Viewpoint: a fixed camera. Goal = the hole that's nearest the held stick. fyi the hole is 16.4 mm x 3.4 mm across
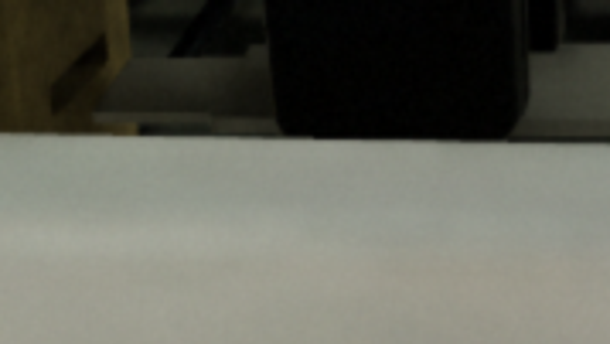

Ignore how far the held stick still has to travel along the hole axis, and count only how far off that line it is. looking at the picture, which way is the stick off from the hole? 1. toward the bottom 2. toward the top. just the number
1
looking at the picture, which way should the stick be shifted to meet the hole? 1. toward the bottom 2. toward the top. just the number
2
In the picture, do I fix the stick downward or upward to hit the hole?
Fix it upward in the picture.
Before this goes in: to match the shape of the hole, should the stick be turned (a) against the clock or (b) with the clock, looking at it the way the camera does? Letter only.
b
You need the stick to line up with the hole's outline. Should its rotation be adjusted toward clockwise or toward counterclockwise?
It should be adjusted toward clockwise.
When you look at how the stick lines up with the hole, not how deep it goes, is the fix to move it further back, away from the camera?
No
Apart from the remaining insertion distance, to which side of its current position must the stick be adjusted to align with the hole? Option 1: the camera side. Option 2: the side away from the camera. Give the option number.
1
